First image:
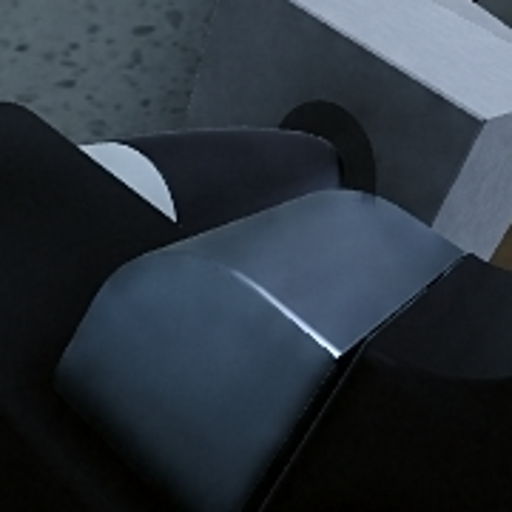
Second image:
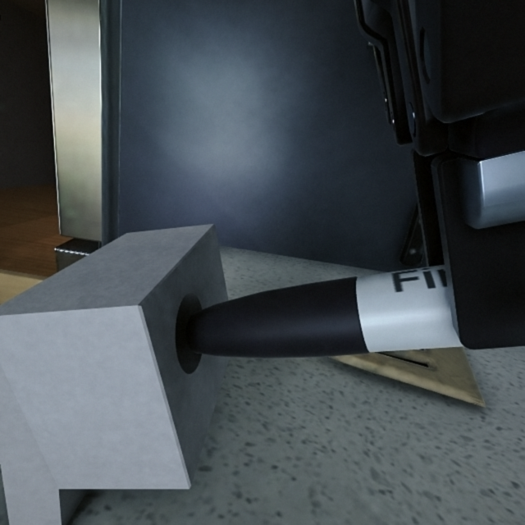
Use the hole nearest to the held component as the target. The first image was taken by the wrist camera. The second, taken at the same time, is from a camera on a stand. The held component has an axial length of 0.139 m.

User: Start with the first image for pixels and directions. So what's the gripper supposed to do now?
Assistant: Swing the held component's rear end 14° away from the viewer, pivoting on its leading end. Then slide it straight in.
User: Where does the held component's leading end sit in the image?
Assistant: (312, 174)
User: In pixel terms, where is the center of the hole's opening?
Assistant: (319, 174)
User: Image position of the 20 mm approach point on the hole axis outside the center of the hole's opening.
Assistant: (239, 198)
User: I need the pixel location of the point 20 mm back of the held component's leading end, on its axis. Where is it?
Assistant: (253, 191)
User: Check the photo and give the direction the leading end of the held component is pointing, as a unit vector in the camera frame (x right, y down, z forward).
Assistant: [0.52, -0.13, 0.84]
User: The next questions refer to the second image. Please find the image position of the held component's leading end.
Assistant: (197, 332)
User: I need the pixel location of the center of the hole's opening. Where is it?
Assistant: (191, 331)
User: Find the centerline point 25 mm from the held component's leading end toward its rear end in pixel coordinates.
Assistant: (270, 323)
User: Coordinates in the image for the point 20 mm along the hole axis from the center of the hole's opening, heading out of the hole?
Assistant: (253, 327)
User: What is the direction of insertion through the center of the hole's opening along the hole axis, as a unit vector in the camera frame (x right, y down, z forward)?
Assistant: [-0.99, 0.09, 0.13]
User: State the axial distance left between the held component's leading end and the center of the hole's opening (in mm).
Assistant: 1.9
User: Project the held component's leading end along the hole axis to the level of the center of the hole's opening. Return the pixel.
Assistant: (191, 332)
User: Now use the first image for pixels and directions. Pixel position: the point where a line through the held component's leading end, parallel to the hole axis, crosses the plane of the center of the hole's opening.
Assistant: (319, 172)
